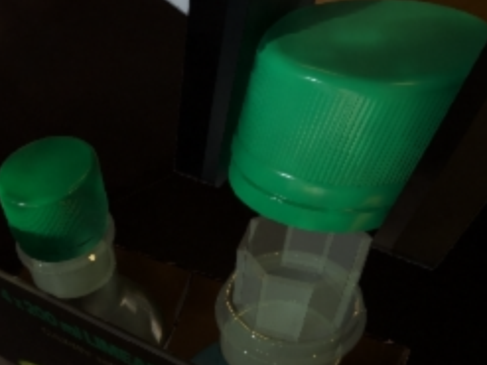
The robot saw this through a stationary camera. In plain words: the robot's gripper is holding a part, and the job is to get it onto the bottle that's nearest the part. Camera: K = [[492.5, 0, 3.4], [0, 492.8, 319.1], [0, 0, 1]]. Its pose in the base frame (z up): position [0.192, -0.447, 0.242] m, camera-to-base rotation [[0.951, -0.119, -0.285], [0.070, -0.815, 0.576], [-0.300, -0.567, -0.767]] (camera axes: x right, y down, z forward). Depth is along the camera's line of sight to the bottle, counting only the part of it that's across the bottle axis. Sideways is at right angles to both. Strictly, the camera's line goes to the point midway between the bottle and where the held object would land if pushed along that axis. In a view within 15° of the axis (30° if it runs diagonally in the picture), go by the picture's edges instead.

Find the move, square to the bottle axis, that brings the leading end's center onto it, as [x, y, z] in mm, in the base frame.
[0.7, 1.7, 0.0]

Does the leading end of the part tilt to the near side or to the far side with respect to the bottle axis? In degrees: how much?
Near side, 8°

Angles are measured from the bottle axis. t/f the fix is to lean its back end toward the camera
true

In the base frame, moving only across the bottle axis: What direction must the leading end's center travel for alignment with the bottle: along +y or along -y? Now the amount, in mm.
+y, 1.7 mm

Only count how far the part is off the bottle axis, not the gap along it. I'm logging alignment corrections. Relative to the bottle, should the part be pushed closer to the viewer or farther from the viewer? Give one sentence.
It should be pushed farther from the viewer.

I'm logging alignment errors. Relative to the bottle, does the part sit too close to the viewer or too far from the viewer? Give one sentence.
It sits too close to the viewer.

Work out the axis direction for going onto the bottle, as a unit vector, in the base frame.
[0.00, 0.00, -1.00]

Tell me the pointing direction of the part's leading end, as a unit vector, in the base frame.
[-0.16, -0.08, -0.98]

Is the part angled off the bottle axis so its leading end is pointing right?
No

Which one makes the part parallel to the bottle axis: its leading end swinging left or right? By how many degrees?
Right, 7°

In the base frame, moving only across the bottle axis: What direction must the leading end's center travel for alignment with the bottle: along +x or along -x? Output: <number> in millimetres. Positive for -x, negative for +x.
-0.7
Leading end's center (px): [317, 178]
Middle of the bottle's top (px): [302, 244]
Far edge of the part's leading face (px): [326, 135]
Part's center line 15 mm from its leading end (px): [359, 74]
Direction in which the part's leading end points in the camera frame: [0.14, 0.64, 0.76]
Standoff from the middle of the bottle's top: 16.1 mm
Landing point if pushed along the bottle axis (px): [300, 252]
